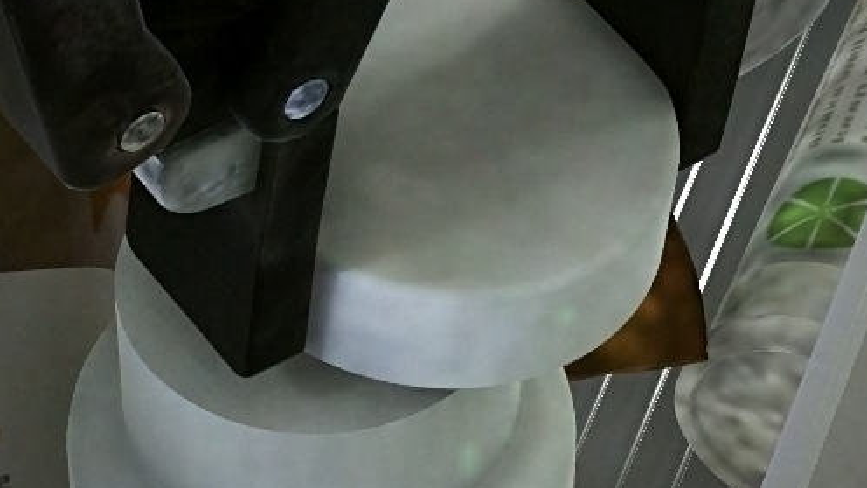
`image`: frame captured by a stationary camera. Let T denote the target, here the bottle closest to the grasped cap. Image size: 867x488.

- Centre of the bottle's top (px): (317, 274)
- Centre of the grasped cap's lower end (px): (430, 211)
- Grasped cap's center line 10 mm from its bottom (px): (441, 143)
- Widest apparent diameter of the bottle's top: 407 px
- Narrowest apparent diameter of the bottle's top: 308 px
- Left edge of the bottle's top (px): (112, 277)
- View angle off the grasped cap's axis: 43°
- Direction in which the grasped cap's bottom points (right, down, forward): [-0.12, 0.67, 0.74]
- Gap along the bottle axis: 4 mm
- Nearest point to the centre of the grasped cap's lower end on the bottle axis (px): (317, 249)
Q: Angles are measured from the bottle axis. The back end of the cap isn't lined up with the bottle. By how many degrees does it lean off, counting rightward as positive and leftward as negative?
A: +6°
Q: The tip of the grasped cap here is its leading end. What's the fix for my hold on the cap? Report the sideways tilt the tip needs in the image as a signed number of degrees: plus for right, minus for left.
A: 6°
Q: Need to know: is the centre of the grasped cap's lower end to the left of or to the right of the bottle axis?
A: Right
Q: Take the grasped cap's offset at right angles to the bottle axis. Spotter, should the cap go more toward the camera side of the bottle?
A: Yes
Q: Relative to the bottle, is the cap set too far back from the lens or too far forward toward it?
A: Too far back from the lens, 5 mm.
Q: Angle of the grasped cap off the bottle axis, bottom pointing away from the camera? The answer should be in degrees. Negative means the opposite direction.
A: -1
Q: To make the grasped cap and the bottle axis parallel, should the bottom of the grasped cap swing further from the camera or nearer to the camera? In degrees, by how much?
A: 1° further
